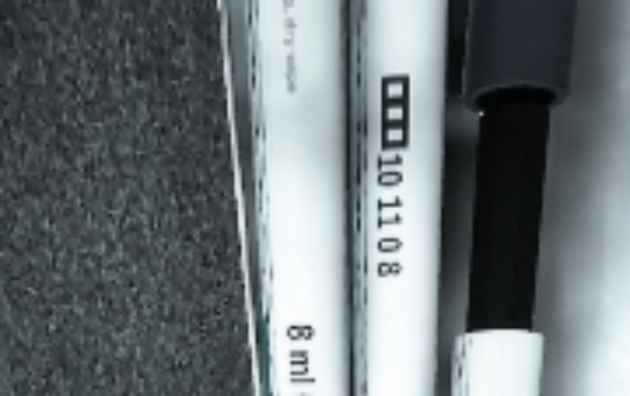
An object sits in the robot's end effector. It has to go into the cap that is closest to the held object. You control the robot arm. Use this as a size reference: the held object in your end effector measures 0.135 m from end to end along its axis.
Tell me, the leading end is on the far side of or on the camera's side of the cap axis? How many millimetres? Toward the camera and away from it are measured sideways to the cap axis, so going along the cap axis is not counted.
Camera's side, 2.5 mm
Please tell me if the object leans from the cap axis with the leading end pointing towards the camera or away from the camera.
Away
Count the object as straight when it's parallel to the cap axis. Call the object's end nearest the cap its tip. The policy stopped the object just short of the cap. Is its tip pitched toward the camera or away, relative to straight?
Its tip is pitched away from the camera.
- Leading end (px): (514, 119)
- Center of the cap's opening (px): (514, 97)
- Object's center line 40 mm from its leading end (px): (497, 346)
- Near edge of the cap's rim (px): (516, 82)
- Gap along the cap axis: 4.2 mm
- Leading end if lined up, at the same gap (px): (512, 124)
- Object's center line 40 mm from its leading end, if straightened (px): (492, 349)
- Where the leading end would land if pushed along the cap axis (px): (517, 92)
